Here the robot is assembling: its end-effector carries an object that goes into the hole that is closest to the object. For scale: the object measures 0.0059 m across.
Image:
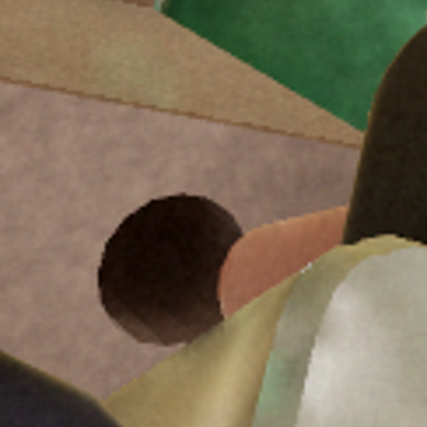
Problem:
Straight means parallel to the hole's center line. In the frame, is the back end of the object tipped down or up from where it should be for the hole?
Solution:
up
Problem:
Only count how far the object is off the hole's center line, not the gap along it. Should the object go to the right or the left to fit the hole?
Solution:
It should go to the left.
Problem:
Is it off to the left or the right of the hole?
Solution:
right
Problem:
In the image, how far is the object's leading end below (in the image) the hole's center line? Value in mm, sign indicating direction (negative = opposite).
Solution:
-1.8
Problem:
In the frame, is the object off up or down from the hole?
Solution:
up
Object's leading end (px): (256, 291)
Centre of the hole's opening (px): (174, 269)
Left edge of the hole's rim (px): (96, 282)
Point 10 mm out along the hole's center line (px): (238, 325)
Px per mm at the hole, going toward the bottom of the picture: 18.9
